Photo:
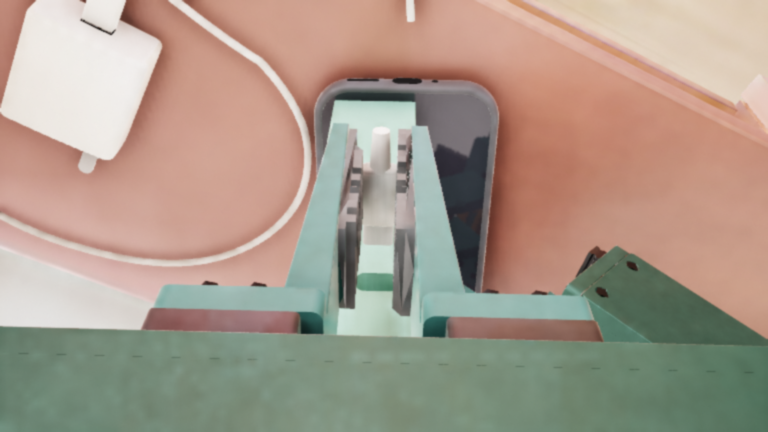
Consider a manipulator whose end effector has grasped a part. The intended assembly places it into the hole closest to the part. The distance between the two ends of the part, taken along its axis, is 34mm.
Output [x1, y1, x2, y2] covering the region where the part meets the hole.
[250, 80, 530, 360]
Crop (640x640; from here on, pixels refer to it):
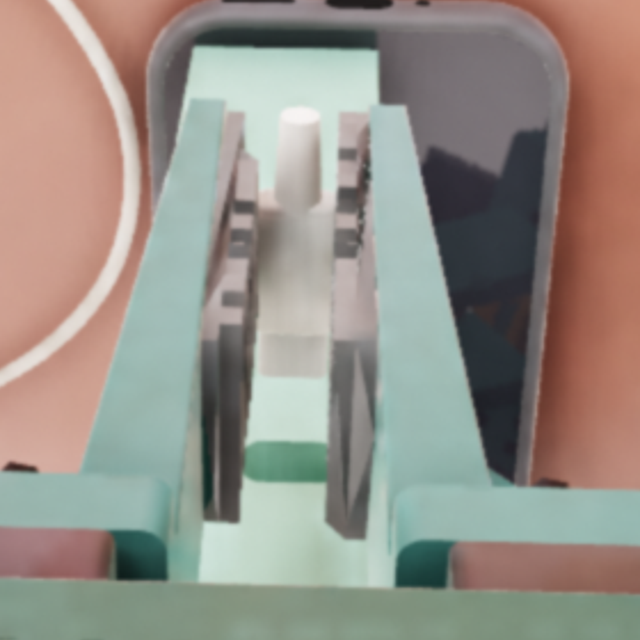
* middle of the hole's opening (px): (291, 461)
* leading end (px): (292, 373)
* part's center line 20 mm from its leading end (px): (296, 228)
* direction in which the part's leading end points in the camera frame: [-0.03, 0.85, 0.53]
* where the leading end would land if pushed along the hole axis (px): (291, 505)
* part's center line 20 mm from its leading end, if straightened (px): (292, 233)

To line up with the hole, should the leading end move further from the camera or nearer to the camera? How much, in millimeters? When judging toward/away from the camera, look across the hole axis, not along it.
9 mm further

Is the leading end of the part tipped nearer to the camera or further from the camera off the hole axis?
nearer

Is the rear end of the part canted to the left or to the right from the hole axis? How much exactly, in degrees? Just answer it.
1° right
